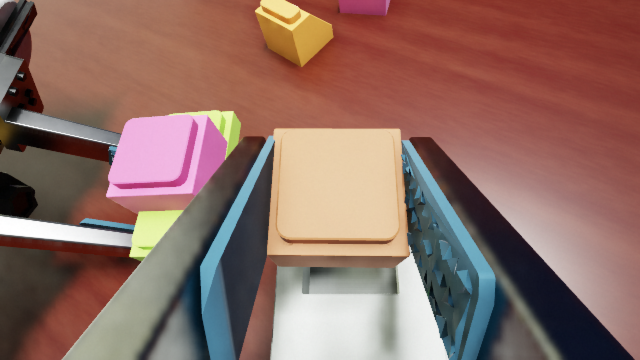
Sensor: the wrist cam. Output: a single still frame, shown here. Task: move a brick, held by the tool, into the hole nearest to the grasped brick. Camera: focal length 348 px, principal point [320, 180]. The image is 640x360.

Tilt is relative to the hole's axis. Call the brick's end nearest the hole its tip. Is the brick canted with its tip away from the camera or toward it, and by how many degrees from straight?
Tip away from the camera, 7°

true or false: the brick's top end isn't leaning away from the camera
true

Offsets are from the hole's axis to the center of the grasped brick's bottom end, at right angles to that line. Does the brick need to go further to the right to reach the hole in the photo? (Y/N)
Y

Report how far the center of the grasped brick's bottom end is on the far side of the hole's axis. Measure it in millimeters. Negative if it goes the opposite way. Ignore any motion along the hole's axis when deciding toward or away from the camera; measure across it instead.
0

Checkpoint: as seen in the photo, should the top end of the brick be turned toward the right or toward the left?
left
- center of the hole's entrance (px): [349, 246]
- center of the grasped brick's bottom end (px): [335, 210]
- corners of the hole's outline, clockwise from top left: [305, 205], [392, 201], [399, 294], [301, 294]
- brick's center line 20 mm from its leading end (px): [337, 186]
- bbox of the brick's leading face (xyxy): [277, 159, 395, 268]
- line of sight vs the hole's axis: 16°
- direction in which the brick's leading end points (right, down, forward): [0.03, 0.36, 0.93]
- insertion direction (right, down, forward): [0.16, 0.44, 0.88]
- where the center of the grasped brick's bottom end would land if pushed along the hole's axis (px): [346, 245]
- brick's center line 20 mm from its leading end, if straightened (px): [325, 179]
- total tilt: 9°
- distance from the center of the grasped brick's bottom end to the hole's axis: 1 mm
